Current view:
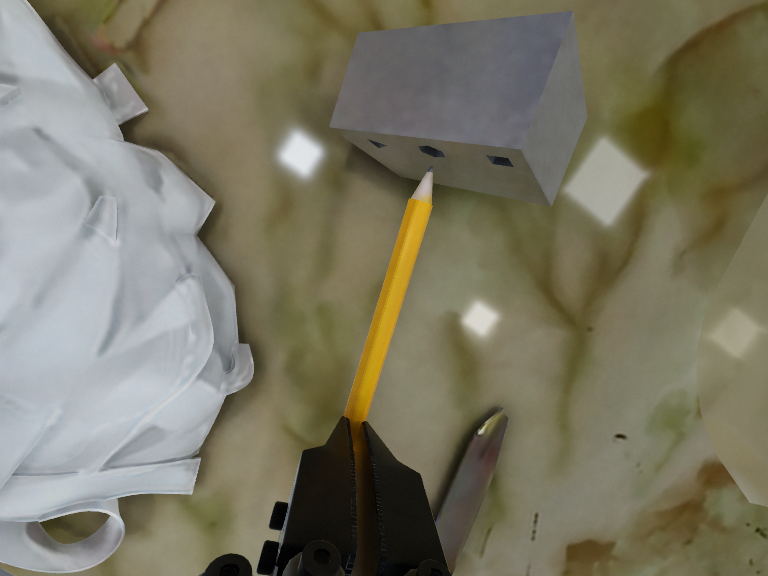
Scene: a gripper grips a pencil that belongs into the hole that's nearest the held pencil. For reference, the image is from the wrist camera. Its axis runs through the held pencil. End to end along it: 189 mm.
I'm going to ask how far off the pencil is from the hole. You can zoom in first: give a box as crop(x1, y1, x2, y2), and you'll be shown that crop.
crop(340, 100, 510, 270)
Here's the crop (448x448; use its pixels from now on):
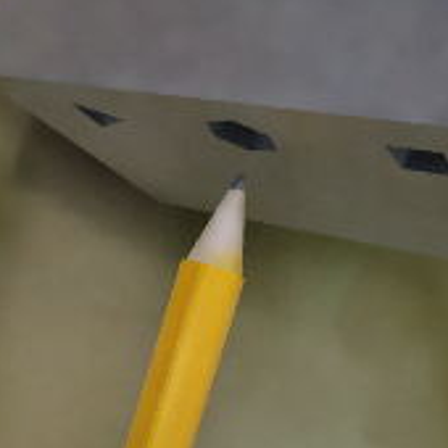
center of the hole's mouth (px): (241, 136)
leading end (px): (242, 174)
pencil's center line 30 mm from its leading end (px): (166, 420)
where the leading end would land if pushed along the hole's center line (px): (255, 138)
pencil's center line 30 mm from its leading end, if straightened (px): (157, 418)
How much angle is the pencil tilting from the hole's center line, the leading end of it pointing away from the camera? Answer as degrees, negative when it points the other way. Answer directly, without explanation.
-1
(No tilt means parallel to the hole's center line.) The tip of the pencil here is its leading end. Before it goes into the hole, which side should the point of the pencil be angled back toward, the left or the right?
It should be angled back toward the right.
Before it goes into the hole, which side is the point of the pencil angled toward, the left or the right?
It's angled toward the left.
